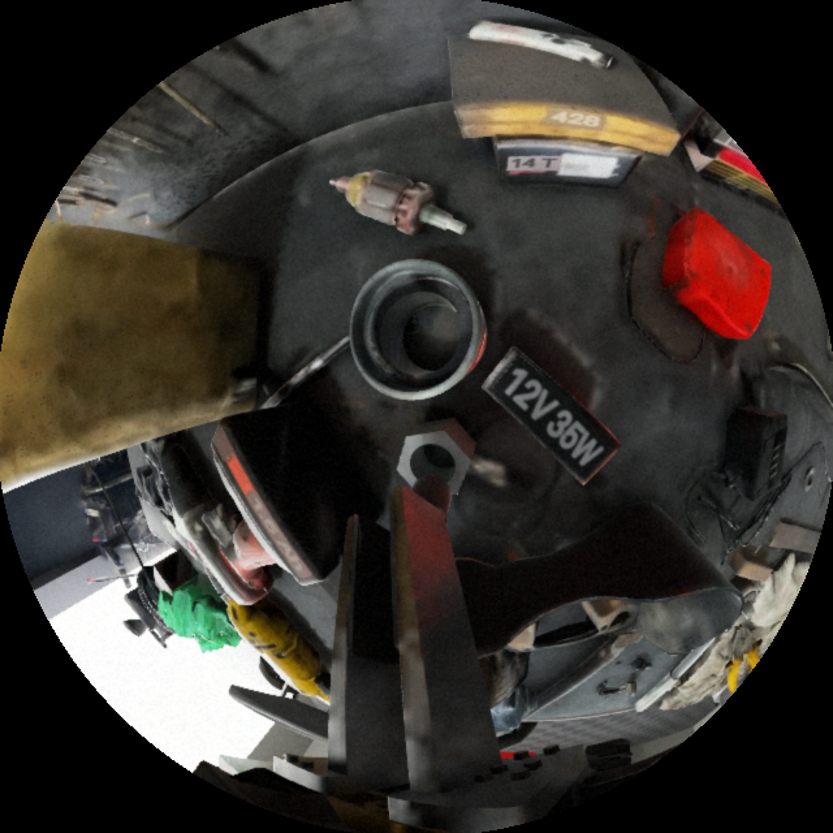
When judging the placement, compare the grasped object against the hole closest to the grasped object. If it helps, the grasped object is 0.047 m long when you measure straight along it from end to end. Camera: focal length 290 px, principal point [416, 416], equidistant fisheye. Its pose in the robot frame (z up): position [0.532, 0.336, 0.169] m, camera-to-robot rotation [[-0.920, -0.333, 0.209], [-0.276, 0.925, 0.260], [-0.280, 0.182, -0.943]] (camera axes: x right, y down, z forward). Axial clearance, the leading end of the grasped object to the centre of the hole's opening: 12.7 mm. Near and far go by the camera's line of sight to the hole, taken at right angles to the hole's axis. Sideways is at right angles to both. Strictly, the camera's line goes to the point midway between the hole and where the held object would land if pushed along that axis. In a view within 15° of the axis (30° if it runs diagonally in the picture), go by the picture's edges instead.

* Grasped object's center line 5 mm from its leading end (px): [429, 498]
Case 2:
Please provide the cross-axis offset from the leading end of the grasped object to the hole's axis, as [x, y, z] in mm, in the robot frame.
[5.6, -8.1, 0.0]
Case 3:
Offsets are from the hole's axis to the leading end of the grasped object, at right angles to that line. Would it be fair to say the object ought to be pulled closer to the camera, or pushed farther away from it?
pulled
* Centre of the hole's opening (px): [432, 465]
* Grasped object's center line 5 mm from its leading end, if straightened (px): [429, 497]
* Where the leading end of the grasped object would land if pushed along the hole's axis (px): [437, 482]
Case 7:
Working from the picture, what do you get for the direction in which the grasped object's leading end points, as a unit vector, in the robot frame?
[0.07, -0.07, -1.00]
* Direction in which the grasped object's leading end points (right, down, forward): [0.24, -0.27, 0.93]
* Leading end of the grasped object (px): [431, 493]
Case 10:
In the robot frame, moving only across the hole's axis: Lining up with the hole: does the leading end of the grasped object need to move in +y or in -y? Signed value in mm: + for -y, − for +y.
+8.1
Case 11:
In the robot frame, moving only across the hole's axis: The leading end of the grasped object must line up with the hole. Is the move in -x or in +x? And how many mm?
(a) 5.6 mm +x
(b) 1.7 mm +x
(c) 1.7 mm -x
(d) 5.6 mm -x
a
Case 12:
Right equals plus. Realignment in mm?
-7.0 mm
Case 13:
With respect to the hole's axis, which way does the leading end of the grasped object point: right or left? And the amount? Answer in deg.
Left, 5°
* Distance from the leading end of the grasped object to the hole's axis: 9.9 mm
